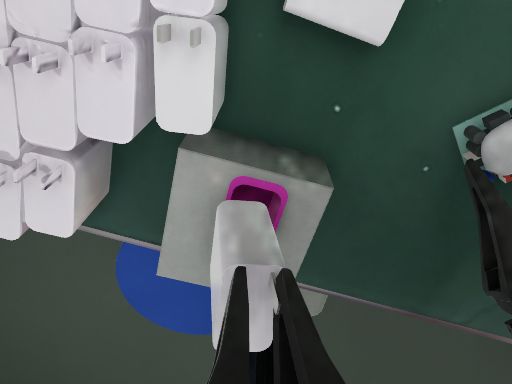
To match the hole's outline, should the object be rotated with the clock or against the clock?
with
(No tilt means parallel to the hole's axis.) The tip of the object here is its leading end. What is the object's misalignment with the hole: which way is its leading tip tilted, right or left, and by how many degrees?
Left, 10 degrees
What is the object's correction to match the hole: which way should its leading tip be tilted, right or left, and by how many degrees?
Right, 10 degrees
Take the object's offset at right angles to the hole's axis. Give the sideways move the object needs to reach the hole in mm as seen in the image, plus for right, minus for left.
+4.8 mm
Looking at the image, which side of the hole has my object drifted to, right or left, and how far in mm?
Left, 4.8 mm
